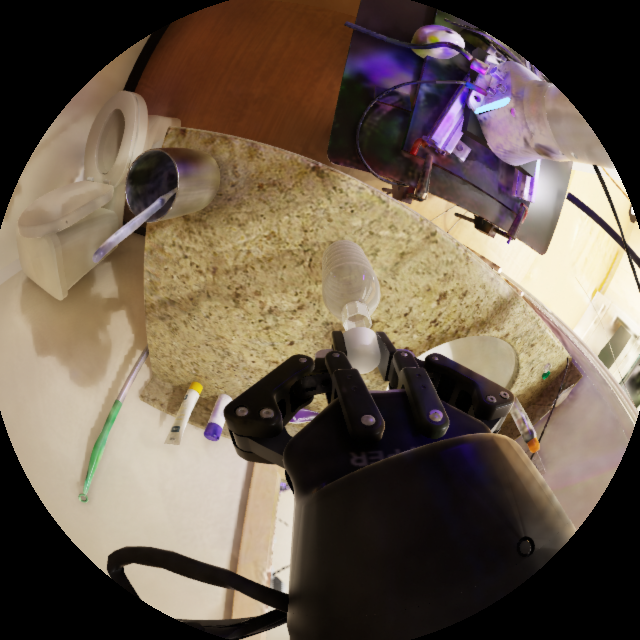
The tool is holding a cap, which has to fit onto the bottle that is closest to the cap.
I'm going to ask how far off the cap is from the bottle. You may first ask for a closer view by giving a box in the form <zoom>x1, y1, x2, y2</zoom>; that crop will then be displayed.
<zoom>310, 290, 410, 390</zoom>
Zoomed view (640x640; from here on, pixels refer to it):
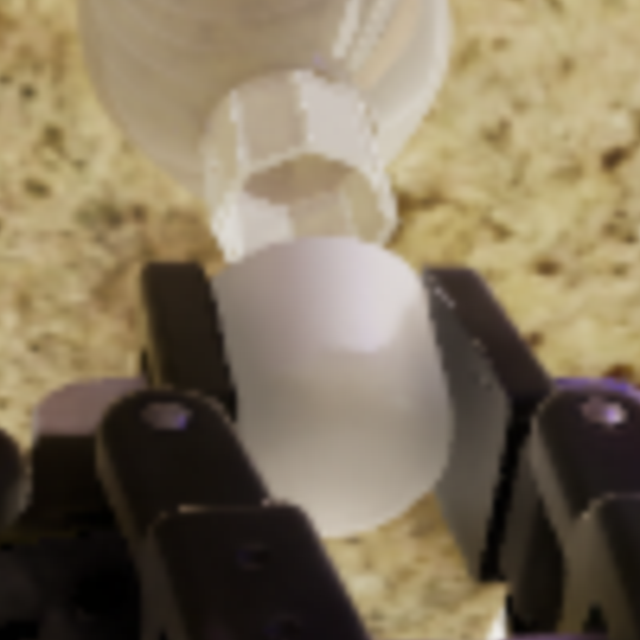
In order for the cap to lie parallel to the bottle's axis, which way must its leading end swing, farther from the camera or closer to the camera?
Farther
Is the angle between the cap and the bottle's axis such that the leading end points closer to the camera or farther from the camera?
Closer
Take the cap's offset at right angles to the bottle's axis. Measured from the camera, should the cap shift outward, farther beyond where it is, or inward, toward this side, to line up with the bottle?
Inward
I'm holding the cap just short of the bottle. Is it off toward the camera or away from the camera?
It's off away from the camera.
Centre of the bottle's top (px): (305, 223)
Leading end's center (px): (308, 324)
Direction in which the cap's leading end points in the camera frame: [-0.01, -0.64, 0.76]
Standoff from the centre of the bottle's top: 13.9 mm
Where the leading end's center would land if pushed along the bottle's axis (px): (296, 255)
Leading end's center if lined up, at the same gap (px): (318, 291)
